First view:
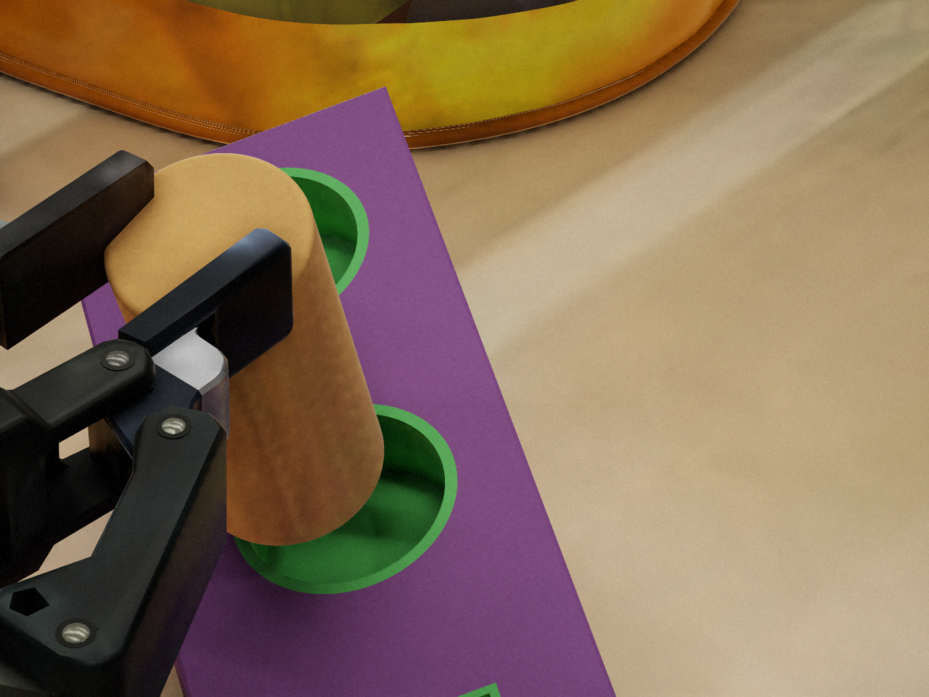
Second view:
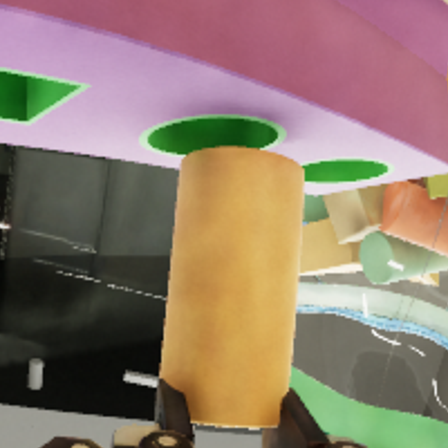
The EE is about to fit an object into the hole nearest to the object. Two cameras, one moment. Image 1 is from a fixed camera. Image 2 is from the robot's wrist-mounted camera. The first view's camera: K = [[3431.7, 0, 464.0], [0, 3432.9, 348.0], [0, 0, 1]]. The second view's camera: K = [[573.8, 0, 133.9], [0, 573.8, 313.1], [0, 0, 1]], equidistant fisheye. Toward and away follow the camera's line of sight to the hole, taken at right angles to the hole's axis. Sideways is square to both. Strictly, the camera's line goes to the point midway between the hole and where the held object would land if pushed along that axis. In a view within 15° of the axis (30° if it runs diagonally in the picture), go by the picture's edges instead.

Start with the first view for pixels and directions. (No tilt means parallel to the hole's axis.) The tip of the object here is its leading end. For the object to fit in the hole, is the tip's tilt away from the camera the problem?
Yes
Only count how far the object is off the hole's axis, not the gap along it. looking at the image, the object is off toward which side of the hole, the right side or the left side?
the left side
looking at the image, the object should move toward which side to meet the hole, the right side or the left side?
the right side
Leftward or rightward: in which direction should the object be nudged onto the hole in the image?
Rightward
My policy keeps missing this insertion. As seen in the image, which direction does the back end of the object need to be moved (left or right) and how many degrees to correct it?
Left, 2.1 degrees
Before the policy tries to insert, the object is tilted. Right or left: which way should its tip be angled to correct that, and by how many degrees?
Right, 2.1 degrees
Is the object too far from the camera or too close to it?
Too far from the camera, by 5 mm.
